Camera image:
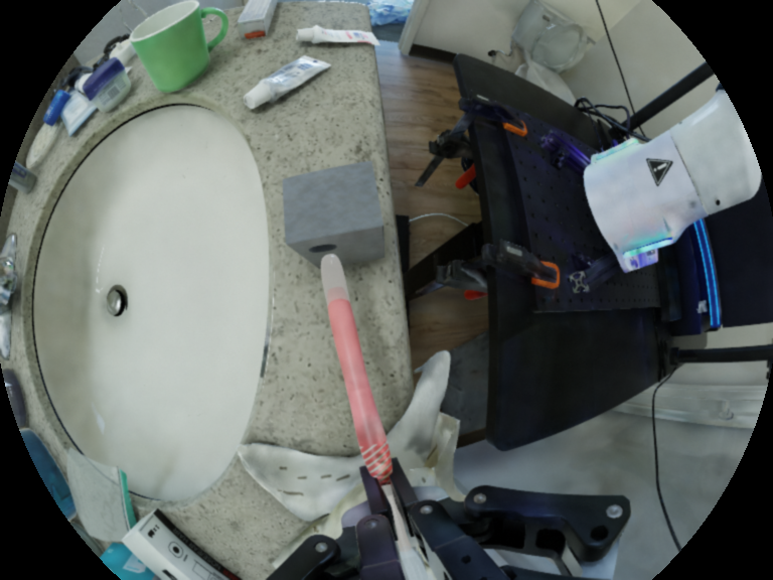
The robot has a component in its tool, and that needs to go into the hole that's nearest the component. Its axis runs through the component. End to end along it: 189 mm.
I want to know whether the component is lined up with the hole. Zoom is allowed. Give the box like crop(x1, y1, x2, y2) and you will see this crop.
crop(290, 210, 410, 330)
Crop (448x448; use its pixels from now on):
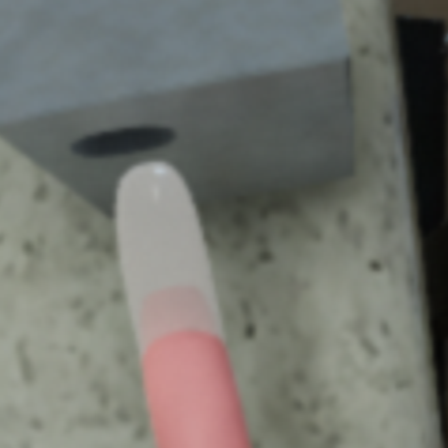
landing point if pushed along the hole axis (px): (143, 141)
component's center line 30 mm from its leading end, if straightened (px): (176, 379)
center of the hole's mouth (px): (123, 142)
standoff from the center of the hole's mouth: 4.2 mm
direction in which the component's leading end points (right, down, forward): [-0.25, -0.90, 0.34]

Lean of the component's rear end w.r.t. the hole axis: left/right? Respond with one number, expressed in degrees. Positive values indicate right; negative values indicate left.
3
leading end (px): (146, 169)

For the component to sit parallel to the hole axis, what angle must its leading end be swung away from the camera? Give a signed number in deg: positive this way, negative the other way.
-15

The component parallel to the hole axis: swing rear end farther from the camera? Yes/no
yes
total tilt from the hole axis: 15°
